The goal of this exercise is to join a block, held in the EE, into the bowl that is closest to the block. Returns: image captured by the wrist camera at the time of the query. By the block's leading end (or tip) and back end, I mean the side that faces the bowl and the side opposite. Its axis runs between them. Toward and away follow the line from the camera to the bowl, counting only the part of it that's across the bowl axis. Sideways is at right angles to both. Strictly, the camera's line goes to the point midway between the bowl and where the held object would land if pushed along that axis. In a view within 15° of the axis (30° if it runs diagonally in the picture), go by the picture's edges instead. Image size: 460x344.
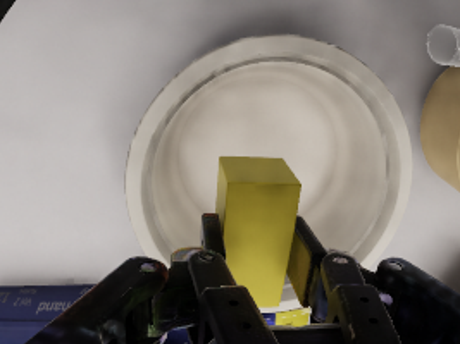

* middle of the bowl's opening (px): (278, 192)
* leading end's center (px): (245, 217)
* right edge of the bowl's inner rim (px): (397, 140)
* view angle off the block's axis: 29°
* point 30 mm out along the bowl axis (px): (292, 220)
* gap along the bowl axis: 23.1 mm
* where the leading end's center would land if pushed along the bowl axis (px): (238, 195)
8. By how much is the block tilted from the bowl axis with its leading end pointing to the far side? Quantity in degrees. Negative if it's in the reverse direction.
-1
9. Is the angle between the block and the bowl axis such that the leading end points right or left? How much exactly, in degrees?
left, 1°
